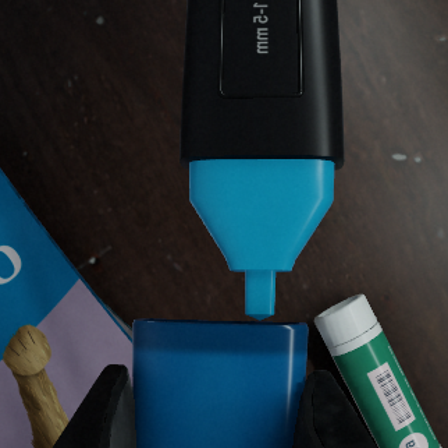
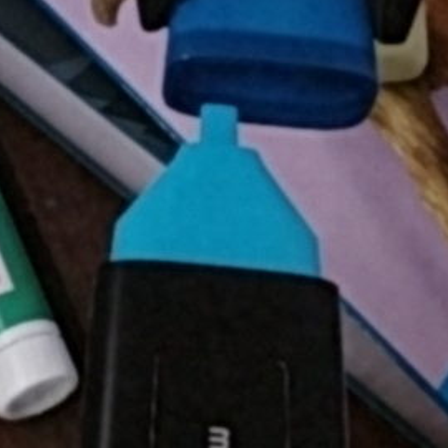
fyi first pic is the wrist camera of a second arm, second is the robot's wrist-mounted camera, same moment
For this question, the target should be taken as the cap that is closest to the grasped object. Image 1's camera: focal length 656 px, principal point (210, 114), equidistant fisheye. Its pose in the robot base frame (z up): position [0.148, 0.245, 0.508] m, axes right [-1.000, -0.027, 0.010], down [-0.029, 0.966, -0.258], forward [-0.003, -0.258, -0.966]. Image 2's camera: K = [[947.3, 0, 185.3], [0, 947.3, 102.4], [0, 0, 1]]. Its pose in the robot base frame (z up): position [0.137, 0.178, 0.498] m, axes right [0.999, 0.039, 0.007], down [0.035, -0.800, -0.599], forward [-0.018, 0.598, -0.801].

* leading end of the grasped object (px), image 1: (259, 320)
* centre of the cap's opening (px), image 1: (221, 322)
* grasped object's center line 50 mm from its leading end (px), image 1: (262, 28)
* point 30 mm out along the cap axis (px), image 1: (225, 135)
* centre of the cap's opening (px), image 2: (269, 95)
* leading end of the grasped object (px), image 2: (219, 104)
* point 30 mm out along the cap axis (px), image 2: (272, 321)
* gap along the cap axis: 0 mm
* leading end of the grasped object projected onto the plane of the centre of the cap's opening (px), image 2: (219, 102)
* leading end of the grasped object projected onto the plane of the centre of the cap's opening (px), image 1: (259, 322)
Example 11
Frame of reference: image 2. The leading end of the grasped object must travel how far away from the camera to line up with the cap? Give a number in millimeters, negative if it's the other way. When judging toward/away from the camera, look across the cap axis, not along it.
-2
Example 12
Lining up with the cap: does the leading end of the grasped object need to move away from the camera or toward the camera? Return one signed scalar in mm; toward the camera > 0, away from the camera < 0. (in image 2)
2
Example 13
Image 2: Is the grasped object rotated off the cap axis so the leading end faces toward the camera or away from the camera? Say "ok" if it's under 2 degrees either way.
ok
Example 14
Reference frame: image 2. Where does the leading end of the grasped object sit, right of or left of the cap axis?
left
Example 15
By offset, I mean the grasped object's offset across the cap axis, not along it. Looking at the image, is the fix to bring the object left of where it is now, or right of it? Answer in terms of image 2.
The fix is to bring it right.
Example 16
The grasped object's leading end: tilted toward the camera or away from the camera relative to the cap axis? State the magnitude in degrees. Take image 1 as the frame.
toward, 1 degree
